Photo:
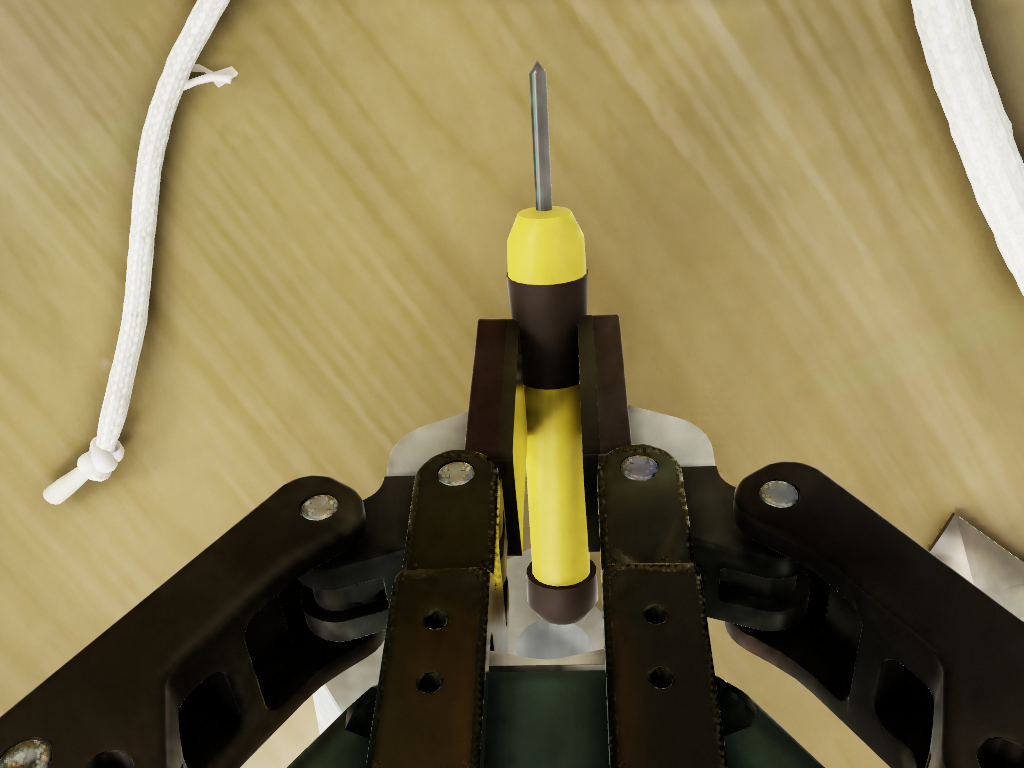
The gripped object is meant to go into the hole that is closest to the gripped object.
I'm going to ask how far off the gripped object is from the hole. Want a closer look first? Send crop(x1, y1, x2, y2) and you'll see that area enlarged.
crop(340, 350, 750, 760)
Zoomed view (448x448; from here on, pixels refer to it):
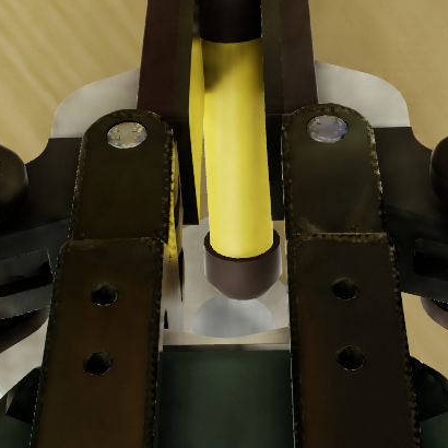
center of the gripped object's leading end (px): (243, 284)
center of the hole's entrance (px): (233, 326)
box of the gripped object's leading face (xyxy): [210, 265, 276, 303]
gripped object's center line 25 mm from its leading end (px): (238, 161)
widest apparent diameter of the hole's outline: 83 px
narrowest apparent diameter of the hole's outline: 67 px
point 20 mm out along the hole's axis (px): (236, 252)
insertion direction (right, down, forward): [0.00, 0.78, 0.62]
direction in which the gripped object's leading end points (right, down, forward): [0.06, 0.92, 0.38]
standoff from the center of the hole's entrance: 9 mm
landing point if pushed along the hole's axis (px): (242, 317)
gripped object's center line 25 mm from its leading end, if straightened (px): (248, 185)

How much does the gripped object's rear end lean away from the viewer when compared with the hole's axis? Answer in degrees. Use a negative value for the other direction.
15.7

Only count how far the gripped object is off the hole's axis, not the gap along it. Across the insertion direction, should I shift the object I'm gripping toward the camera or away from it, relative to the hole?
I should shift it toward the camera.

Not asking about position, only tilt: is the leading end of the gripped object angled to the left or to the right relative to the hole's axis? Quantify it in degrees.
4.5° right

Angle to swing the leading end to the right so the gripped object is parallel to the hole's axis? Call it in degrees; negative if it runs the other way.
-4.5
